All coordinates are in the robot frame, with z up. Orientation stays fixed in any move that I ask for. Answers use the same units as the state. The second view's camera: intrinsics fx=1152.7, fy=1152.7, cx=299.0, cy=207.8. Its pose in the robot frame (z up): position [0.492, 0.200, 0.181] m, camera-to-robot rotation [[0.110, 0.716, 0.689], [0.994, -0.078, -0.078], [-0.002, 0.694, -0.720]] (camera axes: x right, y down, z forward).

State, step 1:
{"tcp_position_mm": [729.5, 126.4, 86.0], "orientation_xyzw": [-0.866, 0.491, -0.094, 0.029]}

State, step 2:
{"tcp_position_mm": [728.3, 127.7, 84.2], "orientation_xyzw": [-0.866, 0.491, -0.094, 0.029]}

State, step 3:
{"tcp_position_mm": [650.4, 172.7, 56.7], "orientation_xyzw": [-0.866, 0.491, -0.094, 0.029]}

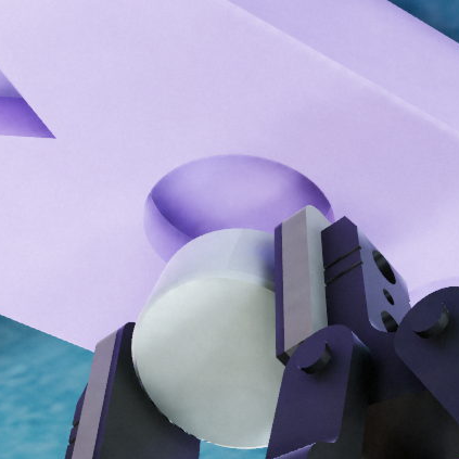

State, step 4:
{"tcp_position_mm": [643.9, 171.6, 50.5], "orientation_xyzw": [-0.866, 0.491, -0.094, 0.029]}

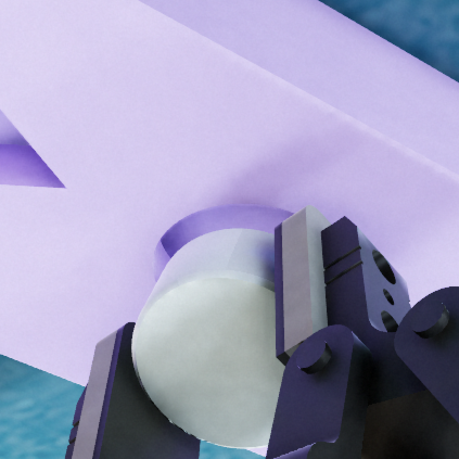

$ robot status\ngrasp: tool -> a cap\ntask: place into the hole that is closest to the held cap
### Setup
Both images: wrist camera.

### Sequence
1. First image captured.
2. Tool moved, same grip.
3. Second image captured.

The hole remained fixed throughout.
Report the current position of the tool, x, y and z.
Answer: [643.9, 171.6, 50.5]
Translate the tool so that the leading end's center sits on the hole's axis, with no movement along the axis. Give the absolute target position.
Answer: [647.9, 170.6, 50.5]
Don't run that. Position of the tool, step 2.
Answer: [728.3, 127.7, 84.2]
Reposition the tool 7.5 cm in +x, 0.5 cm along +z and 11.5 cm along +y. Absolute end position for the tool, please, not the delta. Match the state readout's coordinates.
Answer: [718.9, 286.6, 55.5]
